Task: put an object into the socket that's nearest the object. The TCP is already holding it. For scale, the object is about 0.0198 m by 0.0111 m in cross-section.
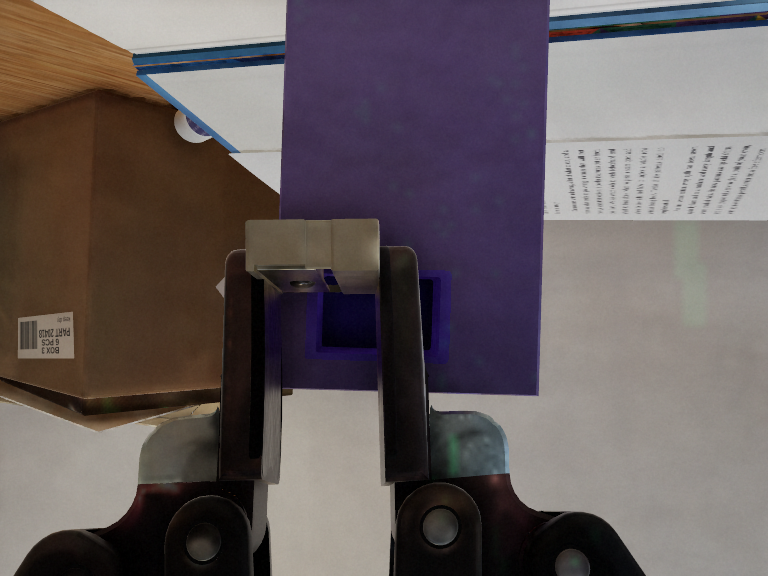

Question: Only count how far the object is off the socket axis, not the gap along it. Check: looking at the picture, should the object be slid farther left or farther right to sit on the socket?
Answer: Farther right
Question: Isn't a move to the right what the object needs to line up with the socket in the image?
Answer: Yes
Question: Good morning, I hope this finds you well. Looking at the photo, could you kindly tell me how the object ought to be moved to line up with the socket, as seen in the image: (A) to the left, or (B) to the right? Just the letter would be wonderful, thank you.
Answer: B
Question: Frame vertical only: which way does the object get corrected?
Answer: Toward the bottom
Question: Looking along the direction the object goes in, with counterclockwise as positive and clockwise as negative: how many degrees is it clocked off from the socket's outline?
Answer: 2.4°
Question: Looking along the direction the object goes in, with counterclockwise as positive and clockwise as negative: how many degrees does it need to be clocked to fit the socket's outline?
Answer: -2.4°
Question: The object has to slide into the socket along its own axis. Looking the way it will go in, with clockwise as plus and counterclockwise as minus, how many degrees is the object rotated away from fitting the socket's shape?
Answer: -2.4°
